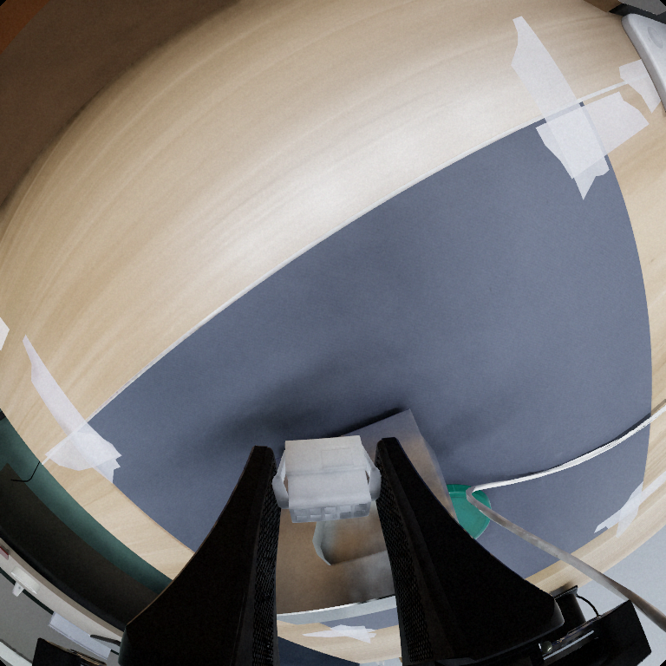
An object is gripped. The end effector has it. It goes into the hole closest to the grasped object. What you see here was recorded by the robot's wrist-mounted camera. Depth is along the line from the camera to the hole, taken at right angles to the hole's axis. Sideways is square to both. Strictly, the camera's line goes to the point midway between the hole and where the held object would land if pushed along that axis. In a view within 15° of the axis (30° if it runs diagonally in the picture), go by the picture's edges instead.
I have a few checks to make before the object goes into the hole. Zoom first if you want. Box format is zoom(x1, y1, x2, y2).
zoom(280, 390, 500, 610)
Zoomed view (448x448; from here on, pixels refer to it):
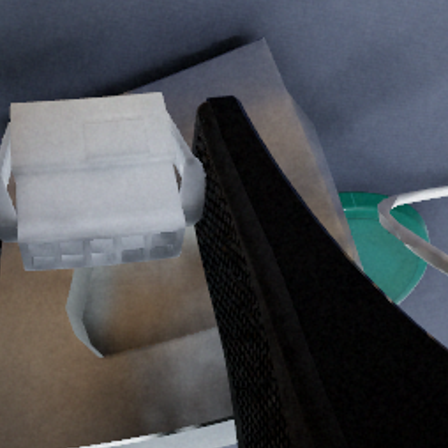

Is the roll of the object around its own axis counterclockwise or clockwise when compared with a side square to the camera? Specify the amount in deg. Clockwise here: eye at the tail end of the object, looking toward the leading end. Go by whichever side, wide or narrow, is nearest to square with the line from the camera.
4° counterclockwise

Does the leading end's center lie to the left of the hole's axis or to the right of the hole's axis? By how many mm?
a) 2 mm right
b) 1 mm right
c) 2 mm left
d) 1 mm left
a

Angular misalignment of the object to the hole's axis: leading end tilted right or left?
left

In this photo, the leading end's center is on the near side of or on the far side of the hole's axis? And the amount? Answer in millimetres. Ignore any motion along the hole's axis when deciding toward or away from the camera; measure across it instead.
3 mm to the near side

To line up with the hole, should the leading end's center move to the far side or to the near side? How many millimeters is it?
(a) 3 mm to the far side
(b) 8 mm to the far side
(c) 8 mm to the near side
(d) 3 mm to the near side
a
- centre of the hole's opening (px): x=152, y=276
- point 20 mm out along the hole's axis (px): x=111, y=235
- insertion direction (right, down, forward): [0.40, 0.78, 0.48]
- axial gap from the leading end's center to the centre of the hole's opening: 34 mm
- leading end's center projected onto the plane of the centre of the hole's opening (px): x=169, y=279
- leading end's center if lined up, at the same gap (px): x=74, y=198
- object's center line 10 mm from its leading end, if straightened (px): x=66, y=170
